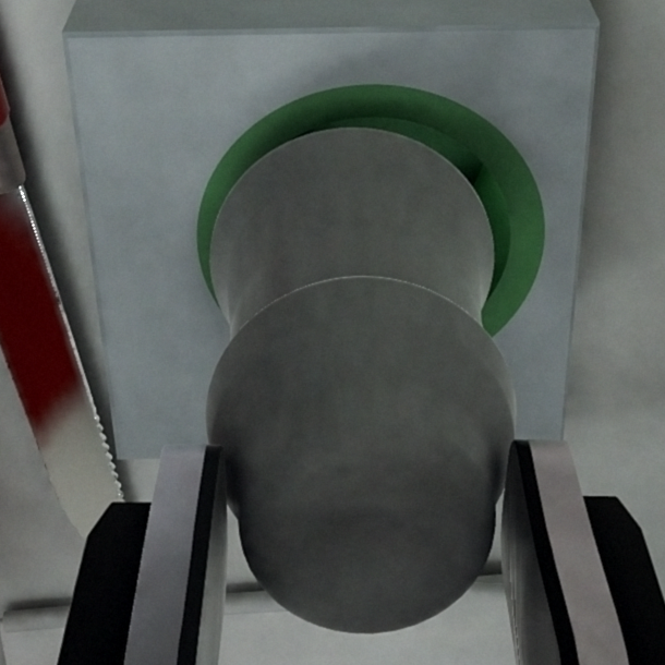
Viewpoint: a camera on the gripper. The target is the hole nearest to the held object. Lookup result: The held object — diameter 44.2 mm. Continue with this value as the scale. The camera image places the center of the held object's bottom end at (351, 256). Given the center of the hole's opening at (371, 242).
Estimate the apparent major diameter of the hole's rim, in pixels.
279
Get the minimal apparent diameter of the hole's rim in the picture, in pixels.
237
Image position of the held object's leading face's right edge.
(492, 249)
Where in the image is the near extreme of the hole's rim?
(366, 117)
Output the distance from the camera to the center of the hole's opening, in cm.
22.4 cm
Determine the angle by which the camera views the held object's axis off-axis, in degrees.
26
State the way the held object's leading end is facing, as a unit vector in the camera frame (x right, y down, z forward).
[-0.02, -0.40, 0.91]
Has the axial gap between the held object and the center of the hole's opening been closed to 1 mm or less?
No
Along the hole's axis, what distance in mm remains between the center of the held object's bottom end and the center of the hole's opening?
14.8 mm
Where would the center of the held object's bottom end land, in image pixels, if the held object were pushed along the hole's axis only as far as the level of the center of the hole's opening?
(350, 209)
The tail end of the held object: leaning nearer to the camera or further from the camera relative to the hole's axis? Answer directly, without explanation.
Nearer
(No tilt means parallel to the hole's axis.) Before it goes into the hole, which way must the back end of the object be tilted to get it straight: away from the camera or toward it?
The back end must be tilted 6° away from the camera.
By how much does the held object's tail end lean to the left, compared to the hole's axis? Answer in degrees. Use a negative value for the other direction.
-1
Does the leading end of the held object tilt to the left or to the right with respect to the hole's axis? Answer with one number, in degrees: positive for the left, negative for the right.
1
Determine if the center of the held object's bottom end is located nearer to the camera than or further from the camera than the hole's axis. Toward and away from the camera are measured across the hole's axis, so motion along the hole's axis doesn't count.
Nearer
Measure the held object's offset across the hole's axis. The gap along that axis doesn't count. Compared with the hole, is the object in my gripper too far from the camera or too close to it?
It's too close to the camera.
